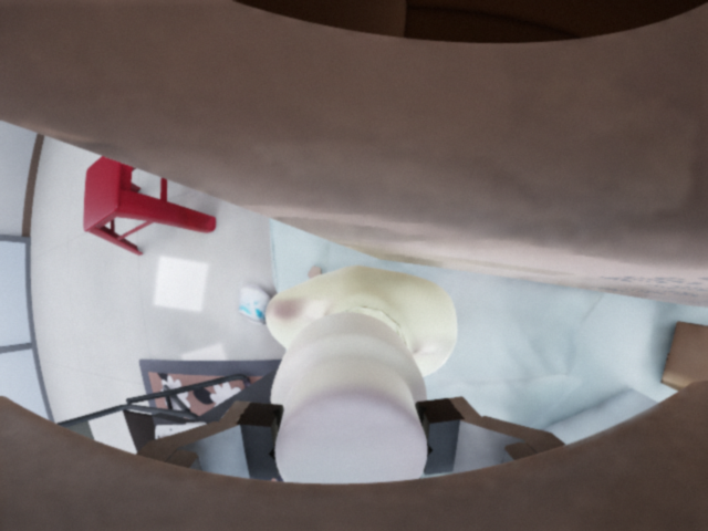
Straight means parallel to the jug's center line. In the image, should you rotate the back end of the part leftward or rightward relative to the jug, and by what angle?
Leftward, 13°
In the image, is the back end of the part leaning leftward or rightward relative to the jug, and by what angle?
Rightward, 13°
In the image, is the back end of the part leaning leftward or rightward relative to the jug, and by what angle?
Rightward, 13°
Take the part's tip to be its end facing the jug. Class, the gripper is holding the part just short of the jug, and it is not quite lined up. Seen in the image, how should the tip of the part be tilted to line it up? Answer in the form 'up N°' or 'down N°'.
down 2°
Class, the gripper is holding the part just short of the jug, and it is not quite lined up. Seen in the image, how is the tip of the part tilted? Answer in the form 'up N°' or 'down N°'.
up 2°
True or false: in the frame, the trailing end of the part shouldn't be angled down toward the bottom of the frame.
True
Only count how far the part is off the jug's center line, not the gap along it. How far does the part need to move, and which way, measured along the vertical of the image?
1 mm toward the top
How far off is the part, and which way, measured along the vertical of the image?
1 mm toward the bottom
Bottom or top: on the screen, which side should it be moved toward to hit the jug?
top
